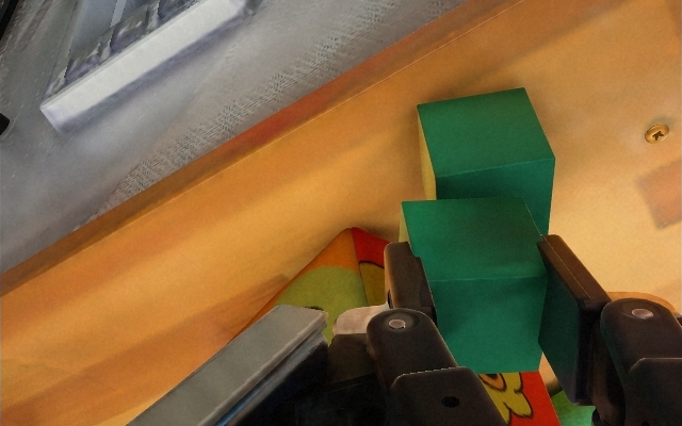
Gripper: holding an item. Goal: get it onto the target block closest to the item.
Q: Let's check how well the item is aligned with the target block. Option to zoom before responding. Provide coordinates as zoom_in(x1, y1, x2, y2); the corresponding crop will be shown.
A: zoom_in(280, 26, 680, 426)
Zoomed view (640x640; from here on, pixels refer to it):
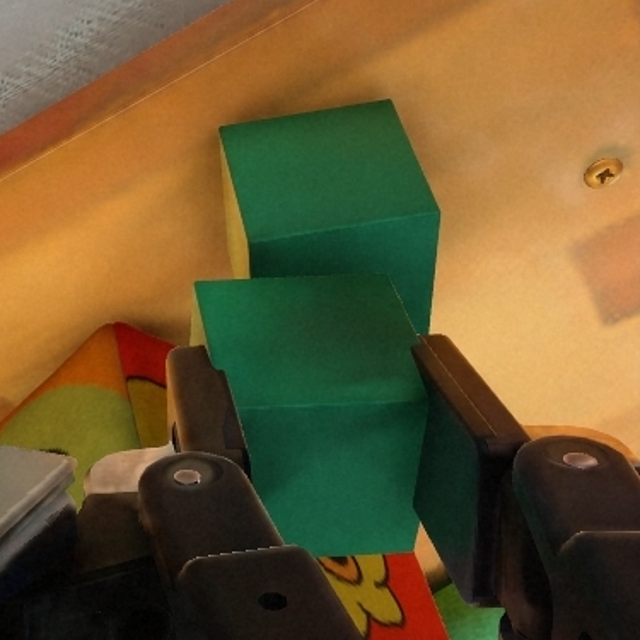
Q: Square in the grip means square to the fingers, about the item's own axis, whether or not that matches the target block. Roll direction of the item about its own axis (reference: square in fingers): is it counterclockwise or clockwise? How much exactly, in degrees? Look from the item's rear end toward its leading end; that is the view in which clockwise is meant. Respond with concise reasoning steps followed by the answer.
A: Across its leading end, its midline runs from (188, 356) to (375, 348)
Square in the fingers, that would run from (188, 359) to (375, 345)
So it's rolled about 2° clockwise
=> clockwise, 2 degrees
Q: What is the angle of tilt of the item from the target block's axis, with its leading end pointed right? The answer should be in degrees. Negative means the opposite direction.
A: -2
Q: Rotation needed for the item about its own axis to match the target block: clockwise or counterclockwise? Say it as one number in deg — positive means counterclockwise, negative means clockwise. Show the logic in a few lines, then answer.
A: Across its leading end, its midline runs from (188, 356) to (375, 348)
Matched to the target block, that would run from (189, 367) to (376, 337)
So it's rolled about 9° clockwise
=> 9
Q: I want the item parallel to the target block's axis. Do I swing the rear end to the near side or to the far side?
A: far side
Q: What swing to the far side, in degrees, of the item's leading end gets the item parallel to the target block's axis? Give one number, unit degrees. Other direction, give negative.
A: -9
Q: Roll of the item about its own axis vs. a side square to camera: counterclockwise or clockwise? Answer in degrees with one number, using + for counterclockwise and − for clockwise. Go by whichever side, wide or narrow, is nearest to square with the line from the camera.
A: -18
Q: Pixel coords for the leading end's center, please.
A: (282, 352)
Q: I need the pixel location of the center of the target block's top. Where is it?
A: (343, 294)
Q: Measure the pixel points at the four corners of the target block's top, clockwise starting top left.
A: (247, 241), (443, 210), (430, 341), (255, 368)
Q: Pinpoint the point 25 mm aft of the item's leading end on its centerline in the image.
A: (317, 464)
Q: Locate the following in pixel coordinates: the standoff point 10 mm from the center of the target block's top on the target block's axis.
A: (358, 340)
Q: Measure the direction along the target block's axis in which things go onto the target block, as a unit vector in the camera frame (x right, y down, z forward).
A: [-0.08, -0.71, 0.70]
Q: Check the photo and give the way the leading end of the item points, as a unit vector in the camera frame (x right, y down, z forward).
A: [-0.07, -0.58, 0.81]
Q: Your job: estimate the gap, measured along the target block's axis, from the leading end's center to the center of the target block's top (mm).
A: 8.3 mm
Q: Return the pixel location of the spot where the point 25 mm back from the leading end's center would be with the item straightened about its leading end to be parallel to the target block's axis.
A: (317, 484)
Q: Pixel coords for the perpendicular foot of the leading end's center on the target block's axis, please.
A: (356, 332)
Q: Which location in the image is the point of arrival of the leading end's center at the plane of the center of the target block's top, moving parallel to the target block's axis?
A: (272, 314)
